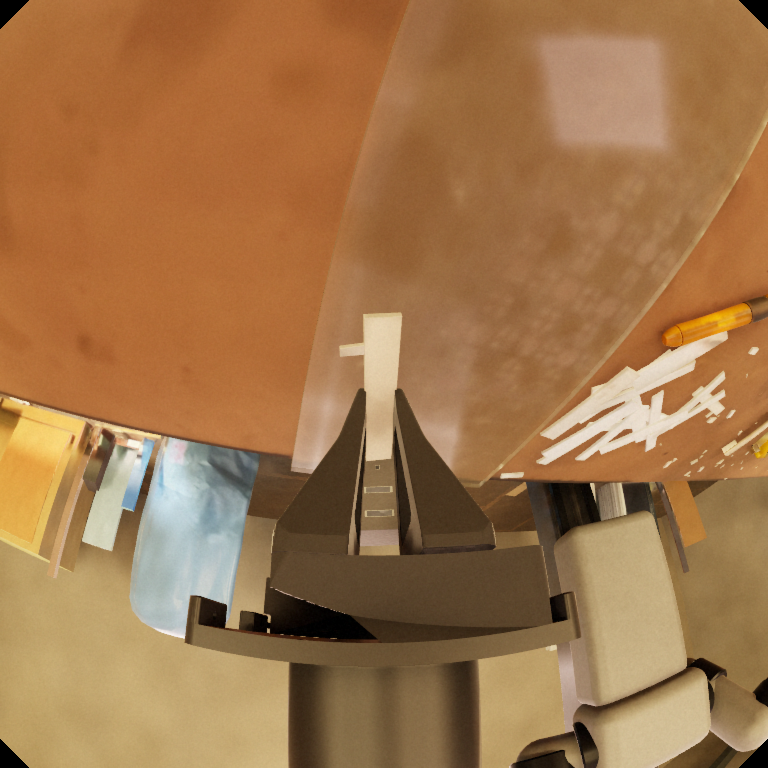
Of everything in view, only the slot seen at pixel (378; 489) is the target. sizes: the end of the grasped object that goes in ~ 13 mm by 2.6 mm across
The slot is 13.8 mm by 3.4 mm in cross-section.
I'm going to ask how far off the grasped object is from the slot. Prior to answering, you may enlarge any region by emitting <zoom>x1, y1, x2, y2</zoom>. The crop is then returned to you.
<zoom>290, 400, 420, 530</zoom>
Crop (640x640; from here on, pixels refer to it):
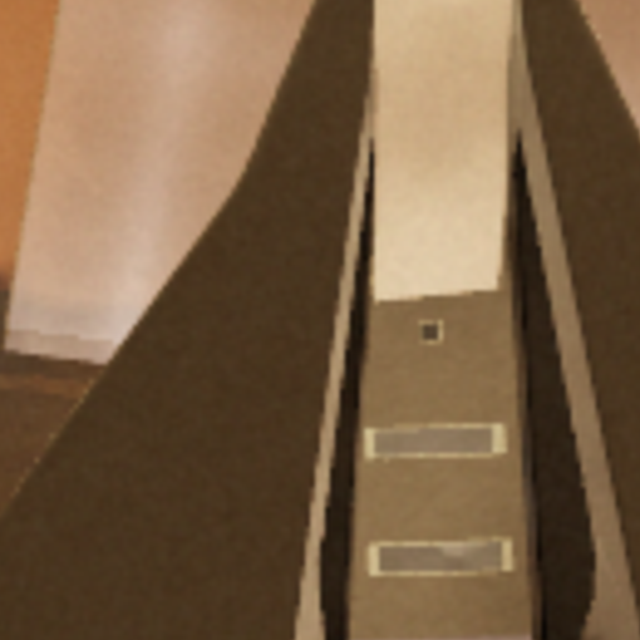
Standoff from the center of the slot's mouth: 26.1 mm
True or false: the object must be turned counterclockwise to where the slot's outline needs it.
False
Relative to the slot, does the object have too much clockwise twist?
No.
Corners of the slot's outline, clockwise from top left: (374, 430), (494, 425), (496, 452), (374, 456)
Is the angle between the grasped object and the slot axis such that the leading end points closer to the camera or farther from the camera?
Closer
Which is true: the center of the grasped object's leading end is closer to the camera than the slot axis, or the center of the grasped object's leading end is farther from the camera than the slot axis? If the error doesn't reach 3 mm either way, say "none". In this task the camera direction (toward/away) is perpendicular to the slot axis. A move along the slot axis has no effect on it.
Farther
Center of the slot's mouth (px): (434, 441)
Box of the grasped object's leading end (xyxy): [371, 270, 498, 302]
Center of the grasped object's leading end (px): (435, 286)
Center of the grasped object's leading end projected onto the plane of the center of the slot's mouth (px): (435, 394)
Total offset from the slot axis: 6.0 mm
